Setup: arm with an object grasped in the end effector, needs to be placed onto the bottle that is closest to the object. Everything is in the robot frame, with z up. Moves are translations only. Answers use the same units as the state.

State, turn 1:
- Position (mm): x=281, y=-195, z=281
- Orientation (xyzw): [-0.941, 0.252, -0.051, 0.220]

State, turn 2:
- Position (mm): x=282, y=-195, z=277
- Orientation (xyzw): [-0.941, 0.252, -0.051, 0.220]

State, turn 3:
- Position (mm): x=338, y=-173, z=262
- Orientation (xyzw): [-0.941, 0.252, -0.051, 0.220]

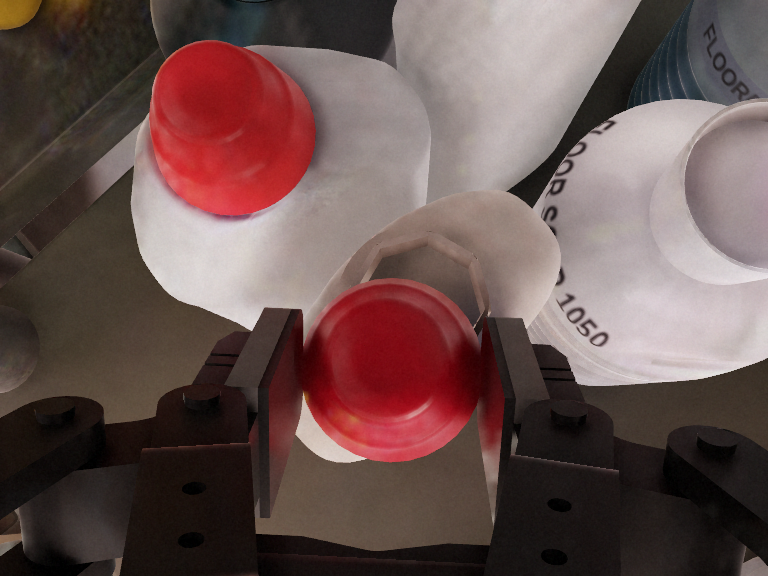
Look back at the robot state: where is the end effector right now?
x=338, y=-173, z=262
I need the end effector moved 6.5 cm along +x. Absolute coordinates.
x=403, y=-173, z=262
